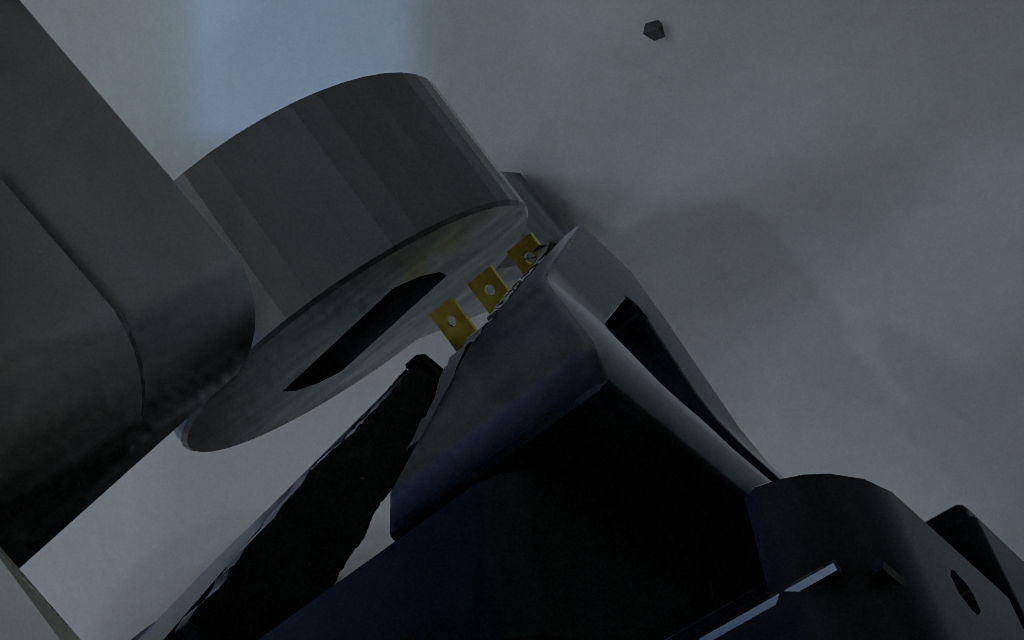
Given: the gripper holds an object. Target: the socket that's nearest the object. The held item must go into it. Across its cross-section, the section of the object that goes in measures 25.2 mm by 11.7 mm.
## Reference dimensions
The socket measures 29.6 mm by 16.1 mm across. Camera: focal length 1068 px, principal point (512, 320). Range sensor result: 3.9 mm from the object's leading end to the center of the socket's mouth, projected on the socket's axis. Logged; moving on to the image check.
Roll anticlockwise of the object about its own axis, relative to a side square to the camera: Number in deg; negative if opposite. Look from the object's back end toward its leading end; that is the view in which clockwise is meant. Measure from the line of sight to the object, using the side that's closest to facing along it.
22

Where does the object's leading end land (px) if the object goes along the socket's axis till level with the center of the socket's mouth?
(464, 253)

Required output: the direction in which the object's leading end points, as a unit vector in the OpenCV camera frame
[-0.59, -0.80, 0.06]

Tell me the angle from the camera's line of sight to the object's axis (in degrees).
83 degrees

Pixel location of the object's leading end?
(479, 274)

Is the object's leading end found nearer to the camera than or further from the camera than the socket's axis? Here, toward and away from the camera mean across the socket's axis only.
nearer

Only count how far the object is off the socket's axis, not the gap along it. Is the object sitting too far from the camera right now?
No

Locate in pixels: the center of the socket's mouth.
(365, 332)

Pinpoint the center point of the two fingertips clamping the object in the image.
(513, 329)

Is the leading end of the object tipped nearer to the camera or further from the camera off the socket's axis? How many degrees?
nearer, 5 degrees

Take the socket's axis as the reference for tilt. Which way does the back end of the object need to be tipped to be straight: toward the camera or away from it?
The back end needs to be tipped toward the camera.

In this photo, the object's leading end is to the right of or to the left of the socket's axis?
right

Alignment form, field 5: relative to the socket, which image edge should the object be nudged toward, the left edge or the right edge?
Left edge

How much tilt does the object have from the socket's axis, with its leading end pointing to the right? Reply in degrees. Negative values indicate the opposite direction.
0

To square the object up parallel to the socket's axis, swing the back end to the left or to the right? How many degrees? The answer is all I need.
0 degrees
